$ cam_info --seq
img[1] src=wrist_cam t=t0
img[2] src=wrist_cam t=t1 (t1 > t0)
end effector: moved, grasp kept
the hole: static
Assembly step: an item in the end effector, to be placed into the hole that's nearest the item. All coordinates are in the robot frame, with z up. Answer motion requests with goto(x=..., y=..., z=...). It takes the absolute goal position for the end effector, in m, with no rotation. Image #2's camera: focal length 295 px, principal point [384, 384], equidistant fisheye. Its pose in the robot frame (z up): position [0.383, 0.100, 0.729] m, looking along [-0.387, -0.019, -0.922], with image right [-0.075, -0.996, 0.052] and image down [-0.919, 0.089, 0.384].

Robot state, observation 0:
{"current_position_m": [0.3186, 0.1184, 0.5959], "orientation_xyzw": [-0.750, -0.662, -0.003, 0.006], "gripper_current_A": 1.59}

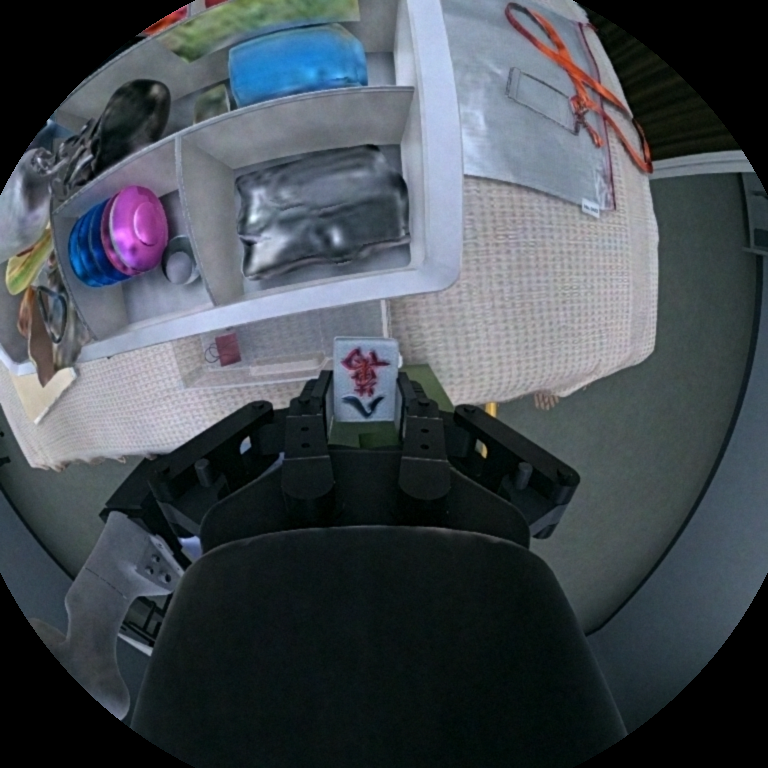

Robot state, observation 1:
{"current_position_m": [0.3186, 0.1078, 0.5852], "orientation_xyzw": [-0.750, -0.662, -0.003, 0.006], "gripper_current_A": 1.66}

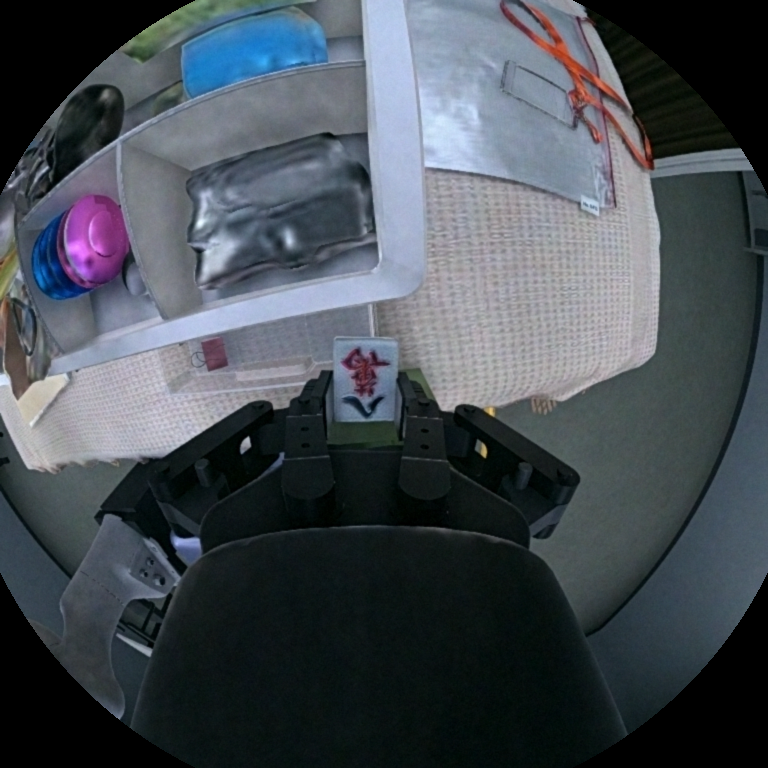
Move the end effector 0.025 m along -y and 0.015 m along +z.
goto(x=0.3186, y=0.0828, z=0.6002)
